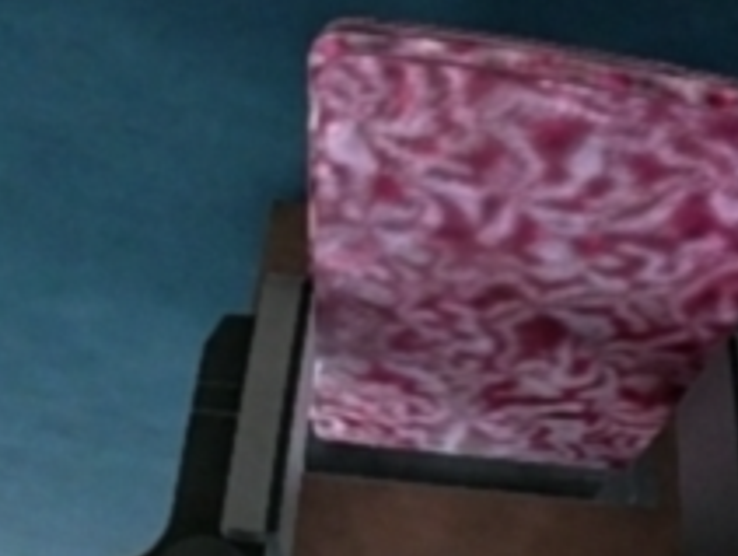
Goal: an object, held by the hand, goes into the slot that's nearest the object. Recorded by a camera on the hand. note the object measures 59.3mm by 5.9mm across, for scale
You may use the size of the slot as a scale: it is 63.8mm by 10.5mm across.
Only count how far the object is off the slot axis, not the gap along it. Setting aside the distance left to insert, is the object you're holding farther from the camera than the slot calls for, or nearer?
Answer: Farther
